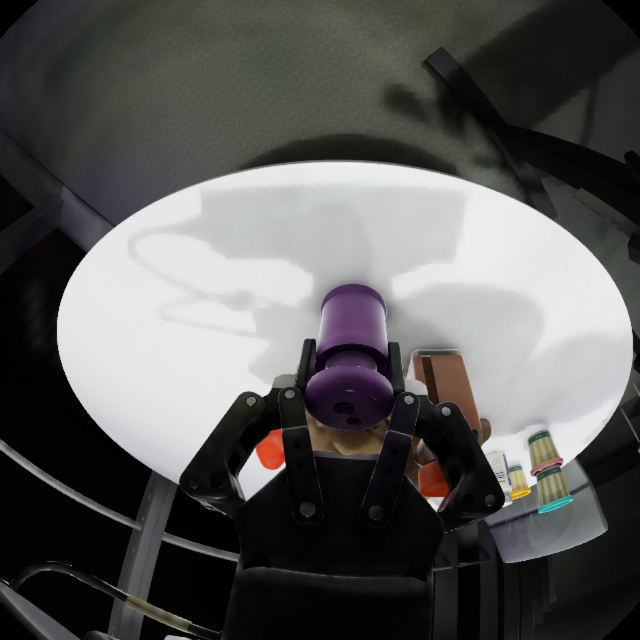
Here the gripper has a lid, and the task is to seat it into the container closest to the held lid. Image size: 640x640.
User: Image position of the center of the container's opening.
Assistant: [352, 369]
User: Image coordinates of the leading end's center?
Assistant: [351, 368]
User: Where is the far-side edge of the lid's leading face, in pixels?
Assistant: [350, 384]
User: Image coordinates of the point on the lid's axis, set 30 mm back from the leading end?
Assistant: [348, 413]
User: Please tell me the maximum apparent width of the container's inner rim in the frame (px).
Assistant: 69 px
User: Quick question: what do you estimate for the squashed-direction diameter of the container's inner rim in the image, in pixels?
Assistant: 44 px
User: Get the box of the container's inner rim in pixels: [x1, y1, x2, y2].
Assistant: [317, 345, 386, 389]
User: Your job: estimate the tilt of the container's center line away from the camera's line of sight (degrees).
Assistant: 51°
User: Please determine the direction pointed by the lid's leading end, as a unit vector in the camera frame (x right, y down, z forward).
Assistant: [0.12, -0.63, 0.77]
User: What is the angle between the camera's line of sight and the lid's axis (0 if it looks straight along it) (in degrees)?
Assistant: 49°
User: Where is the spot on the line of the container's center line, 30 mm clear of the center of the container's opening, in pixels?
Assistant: [350, 414]
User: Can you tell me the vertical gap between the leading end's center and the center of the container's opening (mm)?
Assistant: 1.1 mm
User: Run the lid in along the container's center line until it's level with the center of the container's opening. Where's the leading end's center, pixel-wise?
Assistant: [351, 367]
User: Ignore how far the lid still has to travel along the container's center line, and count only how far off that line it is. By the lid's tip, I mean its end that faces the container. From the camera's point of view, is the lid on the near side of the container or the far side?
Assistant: The near side.
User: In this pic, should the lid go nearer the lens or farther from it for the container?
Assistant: Farther
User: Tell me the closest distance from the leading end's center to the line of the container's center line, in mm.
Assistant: 2.0 mm
